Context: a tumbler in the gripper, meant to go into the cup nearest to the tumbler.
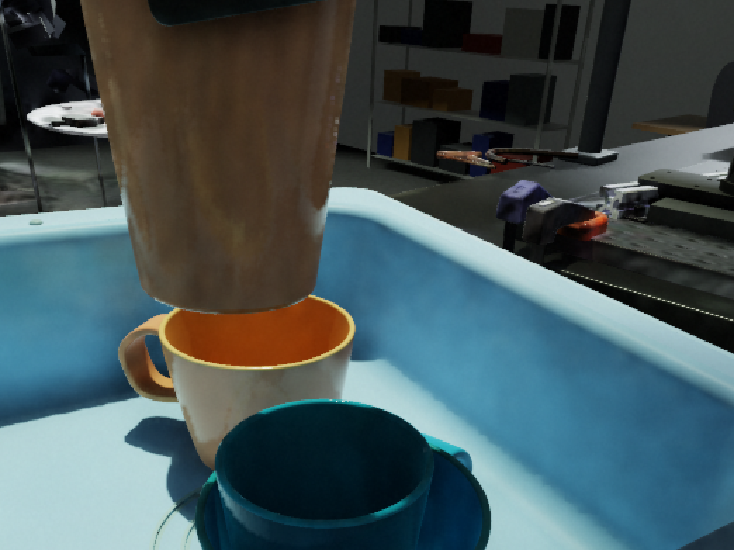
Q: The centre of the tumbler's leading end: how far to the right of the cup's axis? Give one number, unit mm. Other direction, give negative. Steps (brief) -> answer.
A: Leading end at [230, 285], cup at [325, 453]
Gap along the axis ≈ 28.9 mm
Pushed straight in, it lands at [239, 423]
Its miss has a component of 86.0 px to the left
Scale that way ≈ 5.23 px/mm
Offset = 86.0 / 5.23 = 16.4 mm
So: -16.4
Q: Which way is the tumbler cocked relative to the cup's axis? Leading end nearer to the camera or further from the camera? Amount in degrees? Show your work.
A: If it were straight, the tumbler would be seen about 69° from end-on
It's seen about 71° from end-on
Its upper end leans 71 - 69 = 2° further from the camera, so its leading end points nearer to the camera
So: 2 degrees nearer
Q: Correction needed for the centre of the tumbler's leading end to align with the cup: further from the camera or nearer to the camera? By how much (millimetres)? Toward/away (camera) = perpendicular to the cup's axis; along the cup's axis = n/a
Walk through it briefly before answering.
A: Leading end at [230, 285], cup at [325, 453]
Gap along the axis ≈ 28.9 mm
Pushed straight in, it lands at [239, 423]
Its miss has a component of 32.8 px further from the camera
Scale that way ≈ 2.83 px/mm
Offset = 32.8 / 2.83 = 11.6 mm
So: 11.6 mm nearer
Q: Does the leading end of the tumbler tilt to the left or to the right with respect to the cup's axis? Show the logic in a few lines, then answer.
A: Leading end at [230, 285]
30 mm back along its center line: [225, 103]
If it were straight, that would be at [219, 103]
The difference has a component of 5.4 px to the right
At about 6.52 px/mm, that's 5.4 / 6.52 = 0.8 mm
Its upper end leans asin(0.8 / 30) = 2° that way, so its leading end points to the left
So: left
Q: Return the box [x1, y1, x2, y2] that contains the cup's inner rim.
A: [222, 402, 425, 518]
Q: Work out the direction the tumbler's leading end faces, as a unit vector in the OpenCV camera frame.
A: [-0.08, 0.88, 0.47]
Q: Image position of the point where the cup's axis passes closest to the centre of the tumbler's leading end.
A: [327, 310]
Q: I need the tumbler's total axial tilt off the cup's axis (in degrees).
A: 2
